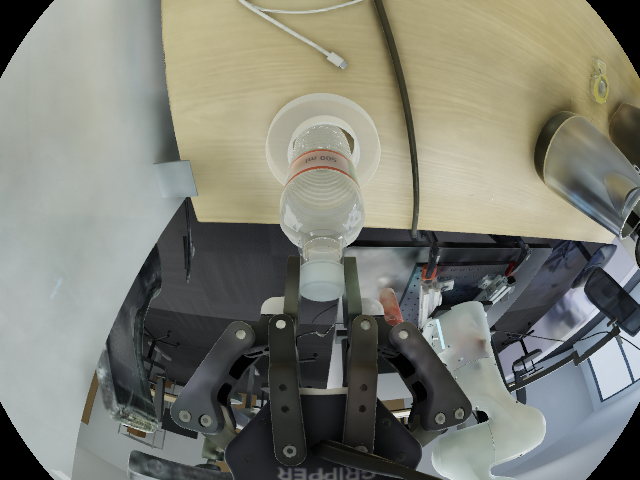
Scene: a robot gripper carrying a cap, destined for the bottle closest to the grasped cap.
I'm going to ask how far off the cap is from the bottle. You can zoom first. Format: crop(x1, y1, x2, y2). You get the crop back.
crop(270, 210, 370, 310)
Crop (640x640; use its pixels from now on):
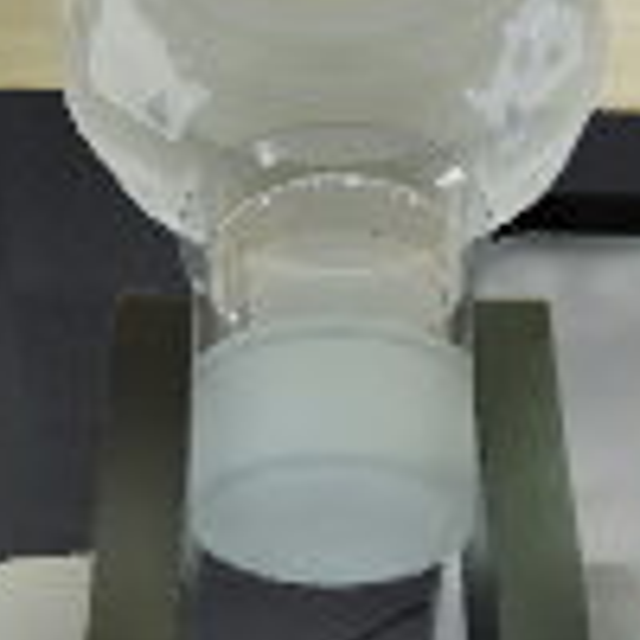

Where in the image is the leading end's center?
(334, 406)

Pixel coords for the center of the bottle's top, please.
(336, 331)

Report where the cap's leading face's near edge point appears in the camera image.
(333, 313)

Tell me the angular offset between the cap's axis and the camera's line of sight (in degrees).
57°

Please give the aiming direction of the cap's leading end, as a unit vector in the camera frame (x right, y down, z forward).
[0.00, -0.76, 0.65]

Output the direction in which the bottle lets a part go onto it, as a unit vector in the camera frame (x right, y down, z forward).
[0.00, -0.68, 0.74]

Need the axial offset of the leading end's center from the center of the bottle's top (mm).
6 mm

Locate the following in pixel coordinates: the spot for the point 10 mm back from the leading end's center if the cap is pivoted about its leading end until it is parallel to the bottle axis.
(334, 494)

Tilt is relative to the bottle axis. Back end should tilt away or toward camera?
toward

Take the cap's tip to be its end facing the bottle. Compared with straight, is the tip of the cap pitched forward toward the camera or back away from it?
The tip is pitched forward toward the camera.

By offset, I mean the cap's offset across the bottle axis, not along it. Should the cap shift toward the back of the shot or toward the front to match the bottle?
Toward the front

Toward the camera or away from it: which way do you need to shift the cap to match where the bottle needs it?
Toward

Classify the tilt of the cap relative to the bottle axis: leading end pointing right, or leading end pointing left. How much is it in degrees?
0°
